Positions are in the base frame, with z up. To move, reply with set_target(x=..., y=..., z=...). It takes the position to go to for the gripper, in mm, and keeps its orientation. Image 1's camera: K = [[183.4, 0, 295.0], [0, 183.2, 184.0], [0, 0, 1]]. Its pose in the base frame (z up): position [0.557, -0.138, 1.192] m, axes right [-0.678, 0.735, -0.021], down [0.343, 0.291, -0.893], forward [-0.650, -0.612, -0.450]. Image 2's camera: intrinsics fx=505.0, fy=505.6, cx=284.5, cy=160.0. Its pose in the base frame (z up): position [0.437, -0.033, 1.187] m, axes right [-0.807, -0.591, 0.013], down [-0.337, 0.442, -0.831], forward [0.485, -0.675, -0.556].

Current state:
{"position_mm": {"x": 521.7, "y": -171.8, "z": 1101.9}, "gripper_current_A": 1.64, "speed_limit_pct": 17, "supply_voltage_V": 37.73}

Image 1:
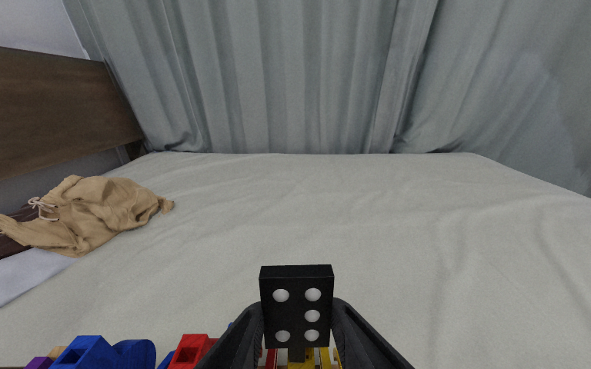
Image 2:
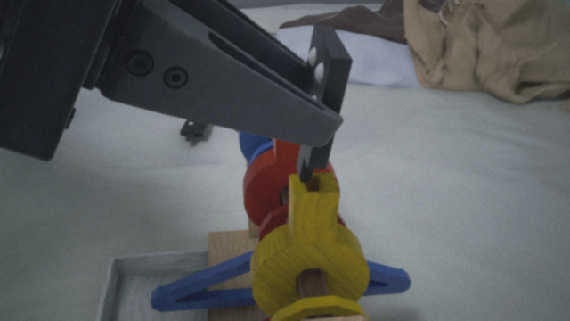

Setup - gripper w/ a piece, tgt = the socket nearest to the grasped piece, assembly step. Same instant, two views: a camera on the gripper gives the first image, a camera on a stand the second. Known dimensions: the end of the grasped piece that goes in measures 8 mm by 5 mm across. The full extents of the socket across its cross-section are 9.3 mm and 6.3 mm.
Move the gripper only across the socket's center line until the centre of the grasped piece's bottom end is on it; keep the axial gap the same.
set_target(x=517.3, y=-173.3, z=1101.9)
